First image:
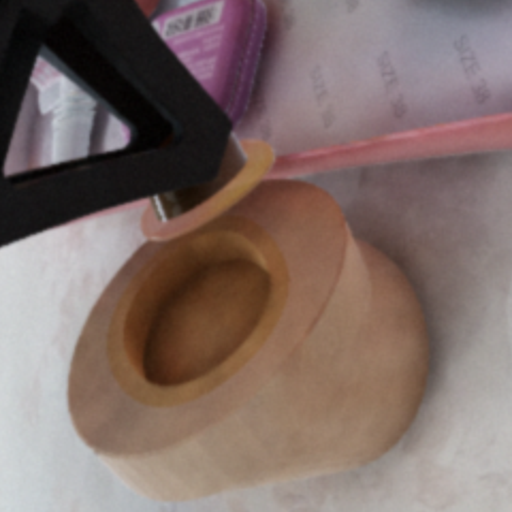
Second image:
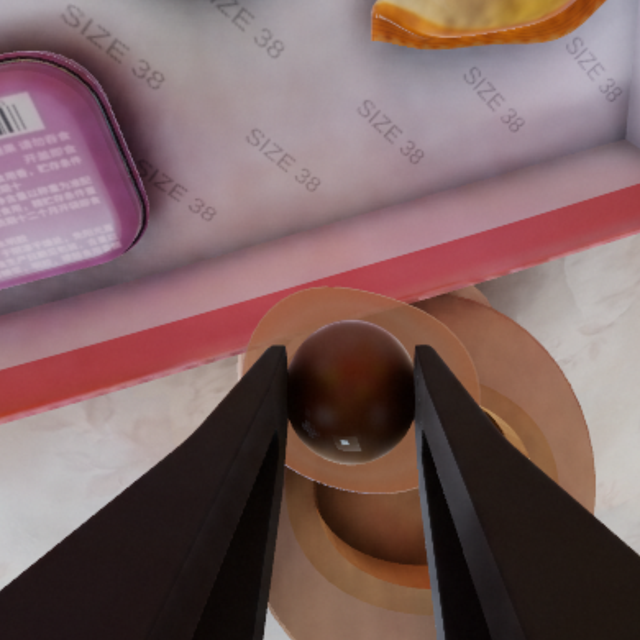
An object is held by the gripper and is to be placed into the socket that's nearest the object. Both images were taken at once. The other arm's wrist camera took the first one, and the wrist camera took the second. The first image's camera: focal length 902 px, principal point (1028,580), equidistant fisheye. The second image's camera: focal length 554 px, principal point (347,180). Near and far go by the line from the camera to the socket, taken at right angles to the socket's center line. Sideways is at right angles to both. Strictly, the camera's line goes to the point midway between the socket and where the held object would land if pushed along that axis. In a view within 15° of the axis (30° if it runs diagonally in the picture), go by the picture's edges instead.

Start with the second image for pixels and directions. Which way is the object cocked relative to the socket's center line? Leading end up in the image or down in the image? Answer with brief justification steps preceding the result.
Leading end at (360,381)
10 mm back along its center line: (360,384)
If it were straight, that would be at (370,390)
The difference has a component of 6.1 px up in the image
At about 5.48 px/mm, that's 6.1 / 5.48 = 1.1 mm
Its back end leans asin(1.1 / 10) = 6° that way, so its leading end points down in the image
Answer: down
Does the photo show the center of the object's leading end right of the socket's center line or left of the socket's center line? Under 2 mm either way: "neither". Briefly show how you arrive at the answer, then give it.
Leading end at (360,381), socket at (427,481)
Gap along the axis ≈ 10.4 mm
Pushed straight in, it lands at (351,373)
Its miss has a component of 75.2 px left
Scale that way ≈ 4.31 px/mm
Offset = 75.2 / 4.31 = 17.4 mm
Answer: left
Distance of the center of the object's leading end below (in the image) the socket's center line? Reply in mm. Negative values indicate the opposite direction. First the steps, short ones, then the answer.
Leading end at (360,381), socket at (427,481)
Gap along the axis ≈ 10.4 mm
Pushed straight in, it lands at (351,373)
Its miss has a component of 111.0 px up in the image
Scale that way ≈ 4.71 px/mm
Offset = 111.0 / 4.71 = 23.6 mm
Answer: -23.6
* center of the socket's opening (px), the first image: (196,302)
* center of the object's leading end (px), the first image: (209,187)
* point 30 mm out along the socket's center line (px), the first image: (141,212)
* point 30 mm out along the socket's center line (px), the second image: (482,541)
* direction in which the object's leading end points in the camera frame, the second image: [0.02, 0.29, 0.96]
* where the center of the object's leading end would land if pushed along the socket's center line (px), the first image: (224,216)
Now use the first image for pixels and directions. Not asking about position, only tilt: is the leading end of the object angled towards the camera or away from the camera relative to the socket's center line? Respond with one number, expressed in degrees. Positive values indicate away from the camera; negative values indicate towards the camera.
-13
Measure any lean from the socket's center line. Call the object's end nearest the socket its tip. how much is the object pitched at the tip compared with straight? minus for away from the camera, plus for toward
+13°
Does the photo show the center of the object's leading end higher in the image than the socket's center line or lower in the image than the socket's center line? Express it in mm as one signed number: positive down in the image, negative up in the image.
-16.8
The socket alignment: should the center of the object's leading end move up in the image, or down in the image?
down
